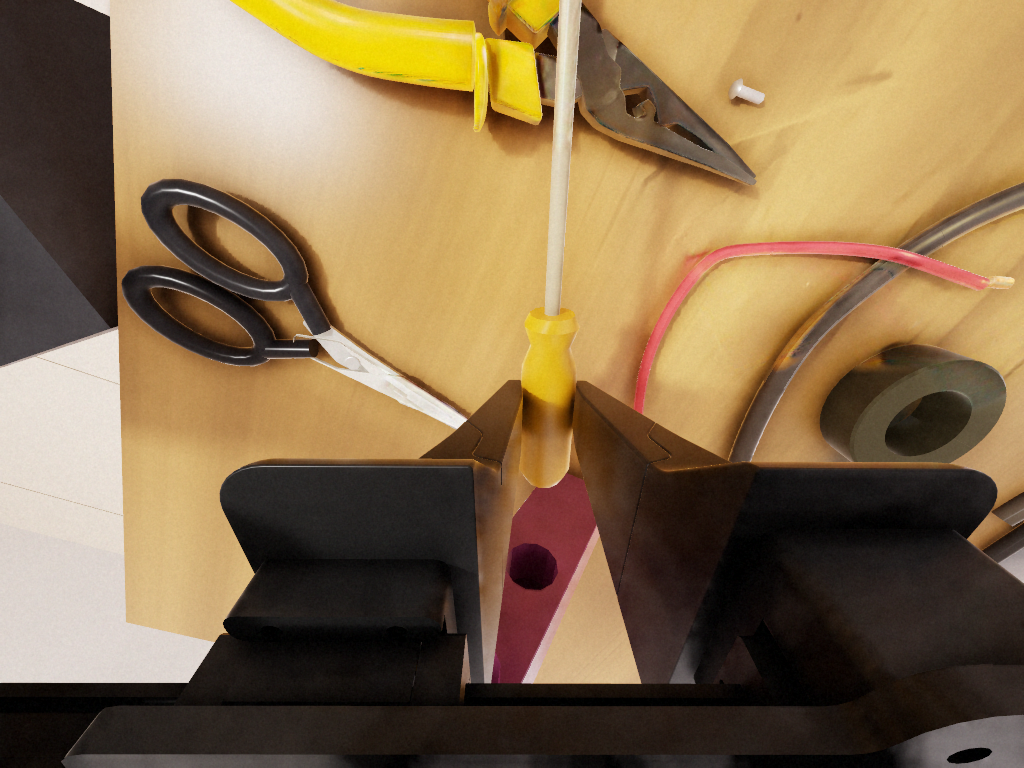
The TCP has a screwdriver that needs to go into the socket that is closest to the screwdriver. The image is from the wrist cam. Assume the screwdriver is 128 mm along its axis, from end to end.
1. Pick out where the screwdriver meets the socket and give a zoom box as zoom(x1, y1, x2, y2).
zoom(310, 290, 670, 650)
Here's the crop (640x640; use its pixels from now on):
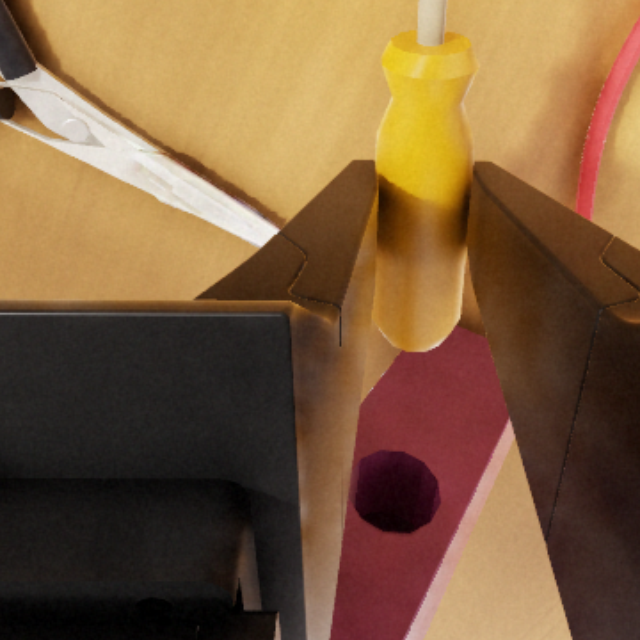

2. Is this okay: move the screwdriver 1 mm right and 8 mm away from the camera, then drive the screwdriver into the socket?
No. That move goes the wrong way. Tilt the screwdriver's tail end 4° right and 4° away from the camera, pivoting on its leading end. Move the screwdriver 1 mm right and 8 mm towards the camera. Then slide it straight in.
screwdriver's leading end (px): x=413, y=333
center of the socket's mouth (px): x=394, y=489
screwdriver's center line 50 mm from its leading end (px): x=427, y=92
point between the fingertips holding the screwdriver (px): x=410, y=188
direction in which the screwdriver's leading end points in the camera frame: [0.00, 0.87, 0.49]
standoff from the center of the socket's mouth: 34 mm
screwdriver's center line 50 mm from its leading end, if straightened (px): x=452, y=87
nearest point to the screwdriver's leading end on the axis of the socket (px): x=415, y=362
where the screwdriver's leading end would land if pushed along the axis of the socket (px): x=393, y=456
